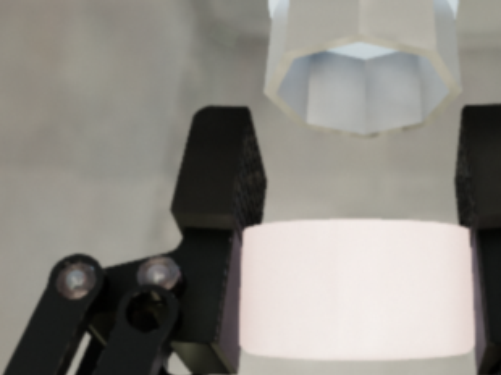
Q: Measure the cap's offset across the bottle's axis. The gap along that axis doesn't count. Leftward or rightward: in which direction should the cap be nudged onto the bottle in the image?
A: Rightward
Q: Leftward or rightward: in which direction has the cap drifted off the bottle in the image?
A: Leftward
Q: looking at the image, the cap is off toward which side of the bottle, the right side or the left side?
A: the left side
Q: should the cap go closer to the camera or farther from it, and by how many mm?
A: closer to the camera, 14.4 mm
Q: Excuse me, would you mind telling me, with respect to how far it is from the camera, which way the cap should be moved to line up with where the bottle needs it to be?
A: Nearer the camera
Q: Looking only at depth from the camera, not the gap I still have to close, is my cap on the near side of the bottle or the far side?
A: It's on the far side.
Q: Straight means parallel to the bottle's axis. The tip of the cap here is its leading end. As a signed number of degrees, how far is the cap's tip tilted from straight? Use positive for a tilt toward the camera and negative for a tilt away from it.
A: +12°
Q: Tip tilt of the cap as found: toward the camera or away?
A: As found, the tip is tilted 12° toward the camera.
